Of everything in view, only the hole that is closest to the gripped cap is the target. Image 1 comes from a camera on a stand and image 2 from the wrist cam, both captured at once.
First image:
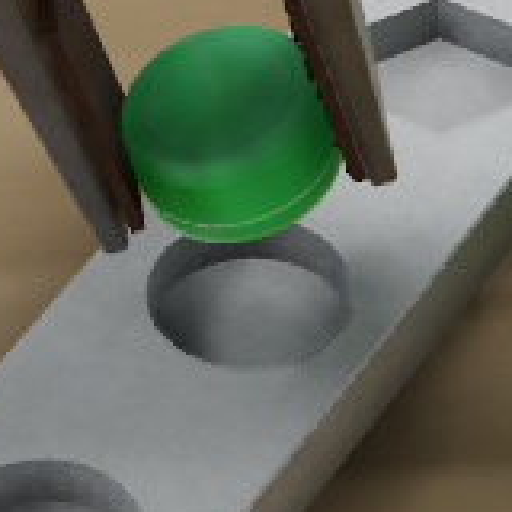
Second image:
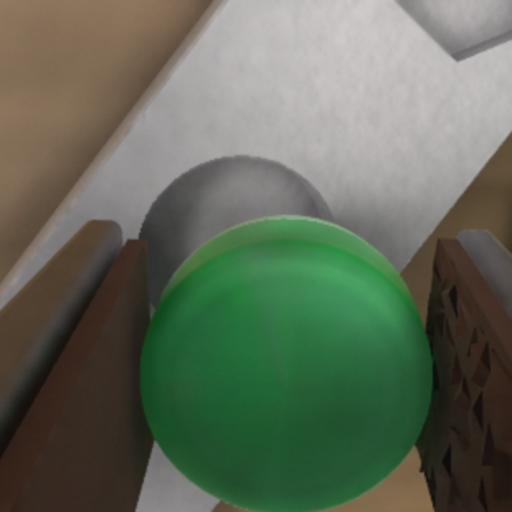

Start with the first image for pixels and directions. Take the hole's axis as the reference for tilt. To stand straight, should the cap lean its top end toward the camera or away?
away
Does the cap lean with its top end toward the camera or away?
toward
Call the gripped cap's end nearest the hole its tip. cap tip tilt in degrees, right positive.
14
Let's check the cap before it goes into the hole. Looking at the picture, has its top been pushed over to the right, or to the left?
Left
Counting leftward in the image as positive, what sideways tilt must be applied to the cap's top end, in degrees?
-14°
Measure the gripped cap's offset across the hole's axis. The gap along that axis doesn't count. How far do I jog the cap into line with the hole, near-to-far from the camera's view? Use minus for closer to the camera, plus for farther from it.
+2.6 mm
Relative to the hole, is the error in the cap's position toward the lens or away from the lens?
Toward the lens
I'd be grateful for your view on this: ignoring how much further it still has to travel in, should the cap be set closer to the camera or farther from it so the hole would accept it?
farther
